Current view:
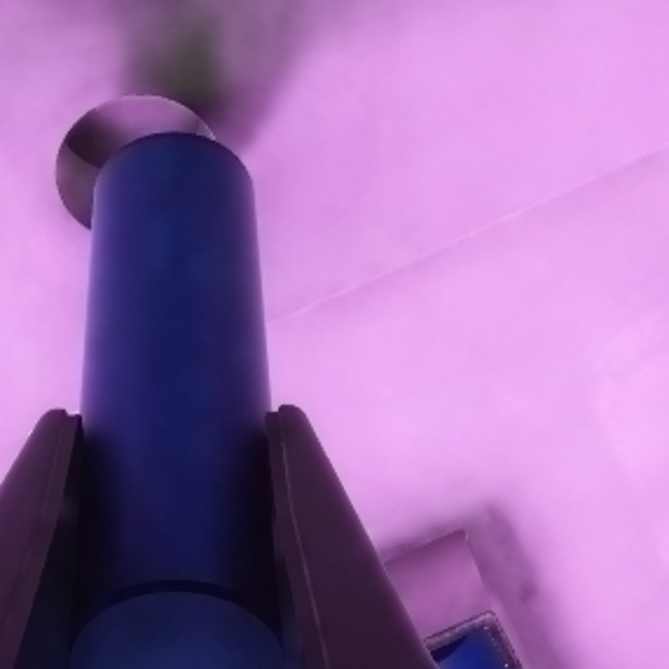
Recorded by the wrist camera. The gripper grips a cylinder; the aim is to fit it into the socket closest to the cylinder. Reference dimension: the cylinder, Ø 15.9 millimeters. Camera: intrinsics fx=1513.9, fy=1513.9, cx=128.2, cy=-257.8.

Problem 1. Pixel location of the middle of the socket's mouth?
[137, 170]
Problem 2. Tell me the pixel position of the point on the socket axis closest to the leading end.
[144, 220]
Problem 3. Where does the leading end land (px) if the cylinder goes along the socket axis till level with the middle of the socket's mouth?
[165, 146]
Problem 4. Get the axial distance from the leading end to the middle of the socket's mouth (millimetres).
9.3 mm
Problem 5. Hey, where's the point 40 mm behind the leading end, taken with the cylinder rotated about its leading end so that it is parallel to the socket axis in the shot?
[226, 494]
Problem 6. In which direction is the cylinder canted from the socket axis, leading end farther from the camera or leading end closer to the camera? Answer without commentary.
Closer
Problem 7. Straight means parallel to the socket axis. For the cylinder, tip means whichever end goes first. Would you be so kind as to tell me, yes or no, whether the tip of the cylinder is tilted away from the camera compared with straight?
No
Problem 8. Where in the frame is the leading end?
[174, 194]
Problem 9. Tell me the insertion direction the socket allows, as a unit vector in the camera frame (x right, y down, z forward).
[-0.07, -0.26, 0.96]
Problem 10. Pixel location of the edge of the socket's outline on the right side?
[219, 156]
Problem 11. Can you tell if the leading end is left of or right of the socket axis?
Right
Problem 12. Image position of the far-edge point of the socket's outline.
[149, 241]
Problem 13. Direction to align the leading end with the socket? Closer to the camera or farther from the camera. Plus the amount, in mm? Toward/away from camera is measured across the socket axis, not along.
Farther, 2.3 mm
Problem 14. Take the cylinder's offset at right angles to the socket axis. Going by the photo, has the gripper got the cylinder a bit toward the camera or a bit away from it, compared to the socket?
A bit toward the camera, 2.3 mm.
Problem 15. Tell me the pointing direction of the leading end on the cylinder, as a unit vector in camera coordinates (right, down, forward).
[0.02, -0.38, 0.92]
